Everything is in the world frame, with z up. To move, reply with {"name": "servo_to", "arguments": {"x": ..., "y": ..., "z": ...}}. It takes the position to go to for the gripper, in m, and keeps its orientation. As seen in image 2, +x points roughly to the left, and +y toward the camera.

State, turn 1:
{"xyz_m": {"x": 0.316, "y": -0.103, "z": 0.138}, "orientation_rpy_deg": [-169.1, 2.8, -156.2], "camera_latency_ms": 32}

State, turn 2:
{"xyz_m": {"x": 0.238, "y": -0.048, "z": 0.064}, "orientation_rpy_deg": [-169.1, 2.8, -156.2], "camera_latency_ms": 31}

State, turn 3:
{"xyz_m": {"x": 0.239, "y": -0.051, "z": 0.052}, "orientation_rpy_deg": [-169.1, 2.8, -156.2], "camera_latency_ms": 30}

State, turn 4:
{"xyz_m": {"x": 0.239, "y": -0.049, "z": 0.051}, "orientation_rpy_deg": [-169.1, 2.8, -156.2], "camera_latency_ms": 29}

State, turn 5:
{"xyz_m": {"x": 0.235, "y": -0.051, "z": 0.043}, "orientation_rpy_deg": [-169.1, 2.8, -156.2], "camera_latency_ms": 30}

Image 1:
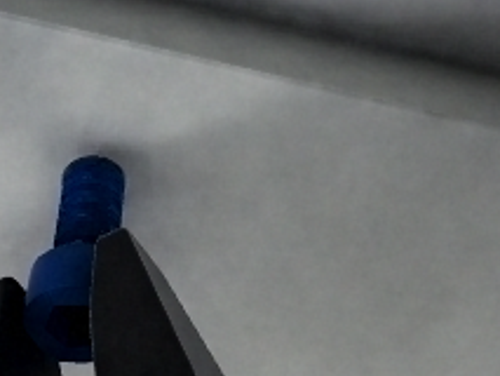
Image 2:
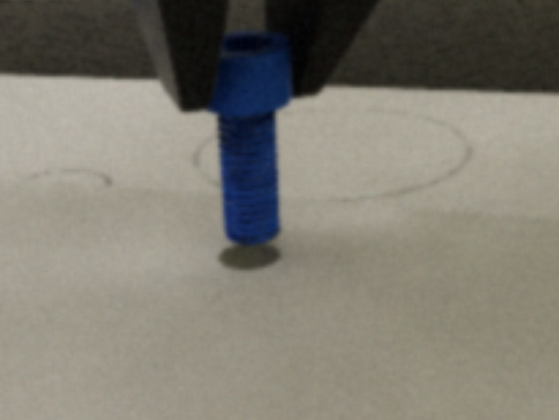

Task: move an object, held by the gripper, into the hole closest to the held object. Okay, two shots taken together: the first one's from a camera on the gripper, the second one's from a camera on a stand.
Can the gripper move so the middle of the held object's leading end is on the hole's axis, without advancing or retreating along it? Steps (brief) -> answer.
Now at {"x": 0.235, "y": -0.051, "z": 0.043}
Move by {"x": 0.001, "y": 0.002, "z": 0.000}
x: 0.235 + 0.001 = 0.236
y: -0.051 + 0.002 = -0.049
z: 0.043 + 0.000 = 0.043
Answer: {"name": "servo_to", "arguments": {"x": 0.236, "y": -0.049, "z": 0.043}}
